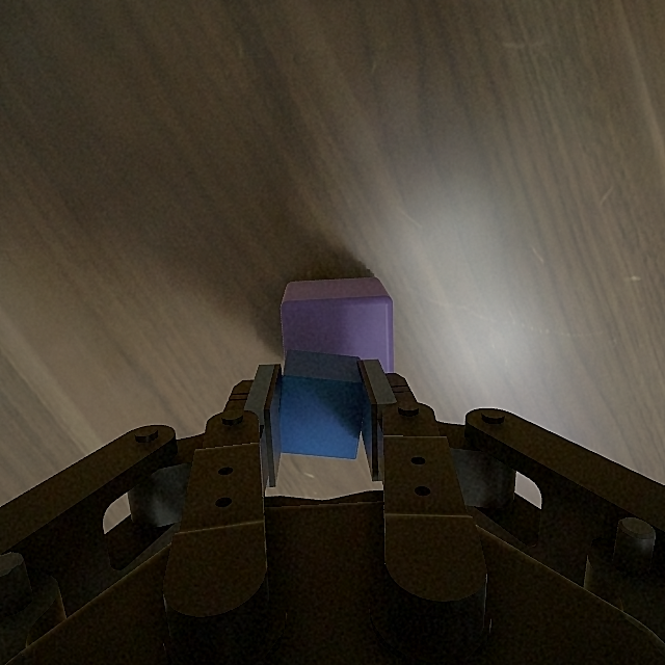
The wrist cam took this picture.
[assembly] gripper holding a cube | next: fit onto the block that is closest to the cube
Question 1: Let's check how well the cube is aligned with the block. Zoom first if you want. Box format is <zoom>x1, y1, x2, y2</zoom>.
<zoom>180, 310, 420, 550</zoom>
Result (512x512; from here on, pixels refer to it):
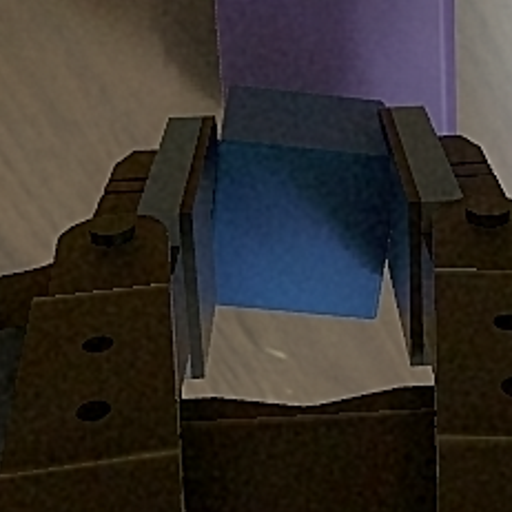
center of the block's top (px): (339, 94)
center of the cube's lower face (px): (297, 164)
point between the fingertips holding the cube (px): (300, 189)
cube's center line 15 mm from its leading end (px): (299, 203)
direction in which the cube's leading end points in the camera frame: [-0.04, -0.28, 0.96]
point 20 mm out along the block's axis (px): (345, 137)
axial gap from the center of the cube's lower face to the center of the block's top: 17.2 mm
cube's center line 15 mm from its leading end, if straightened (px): (297, 204)
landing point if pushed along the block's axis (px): (297, 125)
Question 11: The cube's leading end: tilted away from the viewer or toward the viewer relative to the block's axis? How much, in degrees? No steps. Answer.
1° away
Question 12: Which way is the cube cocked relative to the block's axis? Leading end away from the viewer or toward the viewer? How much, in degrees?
1° away
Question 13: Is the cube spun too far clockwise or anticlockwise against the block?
clockwise
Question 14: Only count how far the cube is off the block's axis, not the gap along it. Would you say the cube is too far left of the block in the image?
Yes
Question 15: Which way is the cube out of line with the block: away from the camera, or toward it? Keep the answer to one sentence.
It is out of line away from the camera.
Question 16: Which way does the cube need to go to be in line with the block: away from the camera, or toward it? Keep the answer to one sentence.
It needs to go toward the camera.
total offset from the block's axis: 9.5 mm
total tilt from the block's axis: 1°
